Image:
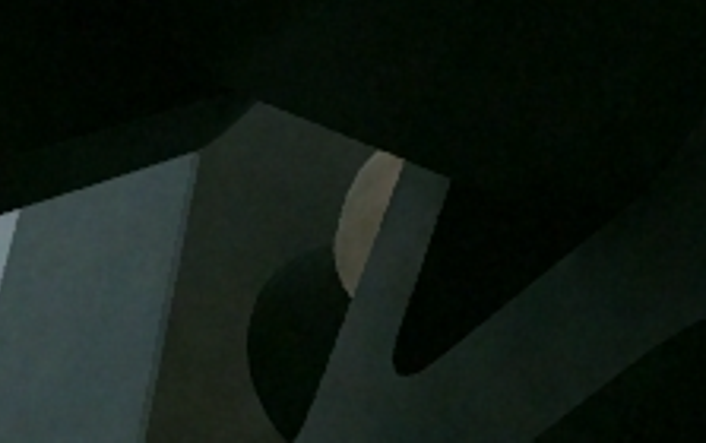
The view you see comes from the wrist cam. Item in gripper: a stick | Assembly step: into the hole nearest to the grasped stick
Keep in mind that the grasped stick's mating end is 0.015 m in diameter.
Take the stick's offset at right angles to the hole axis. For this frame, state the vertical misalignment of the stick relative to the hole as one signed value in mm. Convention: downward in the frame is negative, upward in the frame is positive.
+4.4 mm

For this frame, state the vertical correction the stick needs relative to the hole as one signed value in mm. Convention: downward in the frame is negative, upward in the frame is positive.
-4.4 mm

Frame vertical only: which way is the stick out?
Toward the top

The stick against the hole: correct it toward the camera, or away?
toward the camera

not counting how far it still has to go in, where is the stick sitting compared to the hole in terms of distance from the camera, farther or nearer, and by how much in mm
farther, 3.3 mm

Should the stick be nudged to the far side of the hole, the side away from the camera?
No
